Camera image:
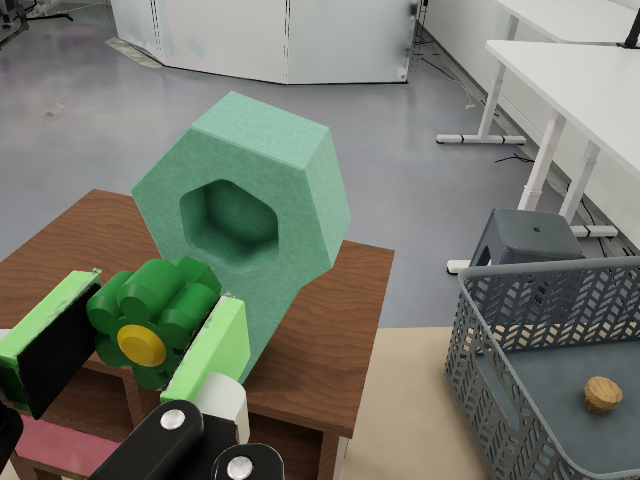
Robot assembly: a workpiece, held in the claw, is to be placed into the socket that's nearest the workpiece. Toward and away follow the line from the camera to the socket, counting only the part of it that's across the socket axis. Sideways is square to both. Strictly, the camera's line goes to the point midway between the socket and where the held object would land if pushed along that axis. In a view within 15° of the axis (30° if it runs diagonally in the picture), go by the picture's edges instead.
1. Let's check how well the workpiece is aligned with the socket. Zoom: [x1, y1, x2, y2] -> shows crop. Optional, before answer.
[50, 70, 370, 390]
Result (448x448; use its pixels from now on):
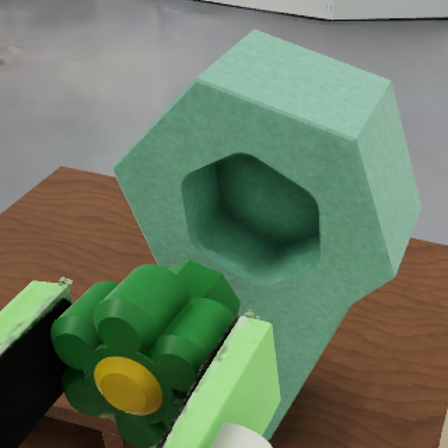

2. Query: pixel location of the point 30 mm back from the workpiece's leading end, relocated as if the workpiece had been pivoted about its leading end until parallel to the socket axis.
(134, 389)

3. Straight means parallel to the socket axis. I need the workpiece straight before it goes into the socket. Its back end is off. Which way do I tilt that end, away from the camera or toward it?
Away from the camera.

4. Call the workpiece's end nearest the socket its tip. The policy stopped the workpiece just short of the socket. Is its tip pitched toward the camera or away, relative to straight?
Its tip is pitched away from the camera.

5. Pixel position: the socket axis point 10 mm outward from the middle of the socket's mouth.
(236, 243)

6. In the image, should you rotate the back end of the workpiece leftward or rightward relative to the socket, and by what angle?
Rightward, 3°

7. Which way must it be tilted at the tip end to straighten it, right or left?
left

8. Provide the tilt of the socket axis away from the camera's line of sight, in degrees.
41°

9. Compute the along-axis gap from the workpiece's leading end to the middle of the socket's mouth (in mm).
30.9 mm

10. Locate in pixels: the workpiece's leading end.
(199, 298)

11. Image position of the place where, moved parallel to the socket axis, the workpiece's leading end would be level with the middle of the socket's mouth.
(249, 228)

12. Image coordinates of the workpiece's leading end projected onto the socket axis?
(200, 293)

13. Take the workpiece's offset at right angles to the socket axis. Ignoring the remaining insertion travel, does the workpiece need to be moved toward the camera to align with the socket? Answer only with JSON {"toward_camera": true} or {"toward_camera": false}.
{"toward_camera": true}

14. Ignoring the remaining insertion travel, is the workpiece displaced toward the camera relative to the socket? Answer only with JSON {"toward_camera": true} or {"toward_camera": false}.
{"toward_camera": false}

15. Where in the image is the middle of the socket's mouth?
(251, 223)
